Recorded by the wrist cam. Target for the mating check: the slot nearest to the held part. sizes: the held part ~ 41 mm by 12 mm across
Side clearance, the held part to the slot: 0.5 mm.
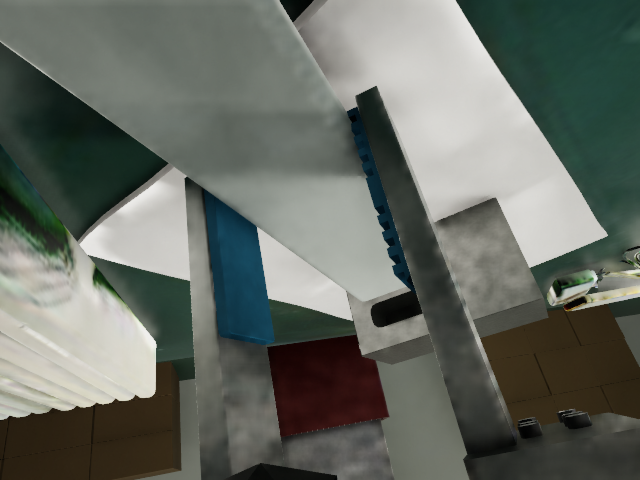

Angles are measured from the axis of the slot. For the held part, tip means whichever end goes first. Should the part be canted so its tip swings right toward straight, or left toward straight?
Right

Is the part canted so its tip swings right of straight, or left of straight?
Left

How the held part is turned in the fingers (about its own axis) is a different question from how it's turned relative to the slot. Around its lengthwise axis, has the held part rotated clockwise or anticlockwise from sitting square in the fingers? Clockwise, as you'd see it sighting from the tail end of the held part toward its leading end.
Anticlockwise

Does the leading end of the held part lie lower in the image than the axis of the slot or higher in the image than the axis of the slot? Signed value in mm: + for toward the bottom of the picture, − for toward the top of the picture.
-8

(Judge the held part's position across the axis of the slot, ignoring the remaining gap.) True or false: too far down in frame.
False

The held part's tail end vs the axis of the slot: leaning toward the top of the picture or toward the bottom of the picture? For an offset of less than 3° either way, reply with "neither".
neither

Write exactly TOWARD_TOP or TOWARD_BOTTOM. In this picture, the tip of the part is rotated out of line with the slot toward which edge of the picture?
TOWARD_BOTTOM

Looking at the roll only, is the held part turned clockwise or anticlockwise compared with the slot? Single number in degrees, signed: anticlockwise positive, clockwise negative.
1
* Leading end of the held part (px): (394, 277)
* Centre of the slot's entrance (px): (409, 304)
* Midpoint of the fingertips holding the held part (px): (292, 158)
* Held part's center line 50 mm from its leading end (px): (357, 238)
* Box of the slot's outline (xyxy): [368, 278, 453, 329]
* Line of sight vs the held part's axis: 24°
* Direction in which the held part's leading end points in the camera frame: [0.43, 0.37, 0.82]
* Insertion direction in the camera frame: [0.48, 0.33, 0.81]
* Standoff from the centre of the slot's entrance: 21 mm
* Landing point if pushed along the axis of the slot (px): (408, 288)
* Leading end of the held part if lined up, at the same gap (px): (394, 295)
